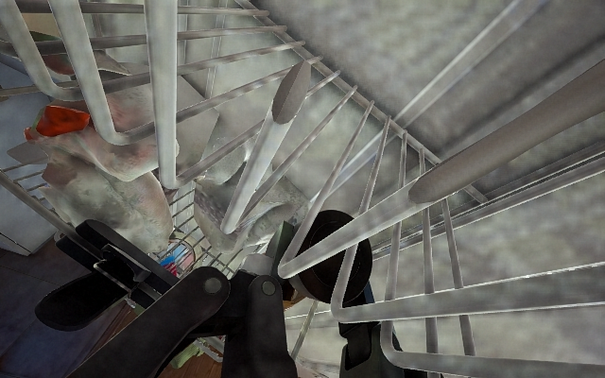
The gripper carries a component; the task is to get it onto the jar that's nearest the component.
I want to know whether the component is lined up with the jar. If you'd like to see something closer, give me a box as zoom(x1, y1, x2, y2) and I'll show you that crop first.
zoom(210, 190, 380, 360)
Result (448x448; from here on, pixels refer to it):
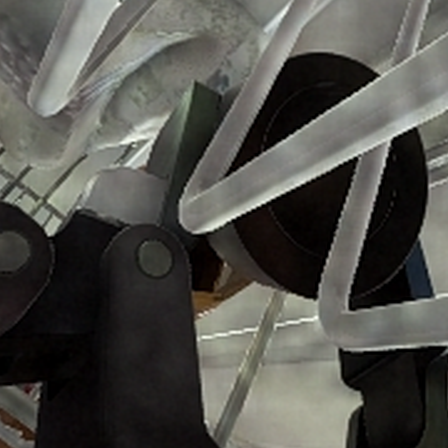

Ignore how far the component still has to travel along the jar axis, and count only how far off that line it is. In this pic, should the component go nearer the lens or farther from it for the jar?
Nearer

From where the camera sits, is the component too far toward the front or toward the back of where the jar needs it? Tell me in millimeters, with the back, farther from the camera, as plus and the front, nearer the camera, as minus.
+3.5 mm

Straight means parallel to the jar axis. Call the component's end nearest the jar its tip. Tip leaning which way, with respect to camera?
Away from the camera.

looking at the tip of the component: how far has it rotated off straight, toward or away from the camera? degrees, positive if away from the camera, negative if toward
+12°

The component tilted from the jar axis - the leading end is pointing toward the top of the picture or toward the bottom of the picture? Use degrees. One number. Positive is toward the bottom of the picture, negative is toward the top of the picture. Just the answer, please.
-11
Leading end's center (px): (288, 171)
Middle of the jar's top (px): (208, 215)
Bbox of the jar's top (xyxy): [136, 141, 273, 300]
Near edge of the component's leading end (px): (197, 219)
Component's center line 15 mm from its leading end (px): (325, 168)
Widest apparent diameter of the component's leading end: 217 px
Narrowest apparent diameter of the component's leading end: 182 px
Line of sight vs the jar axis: 29°
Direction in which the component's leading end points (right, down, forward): [-0.40, 0.32, 0.86]
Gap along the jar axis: 33.0 mm
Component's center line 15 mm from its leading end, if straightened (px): (329, 147)
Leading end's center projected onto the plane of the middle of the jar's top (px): (220, 211)
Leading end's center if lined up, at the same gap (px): (275, 175)
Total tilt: 16°
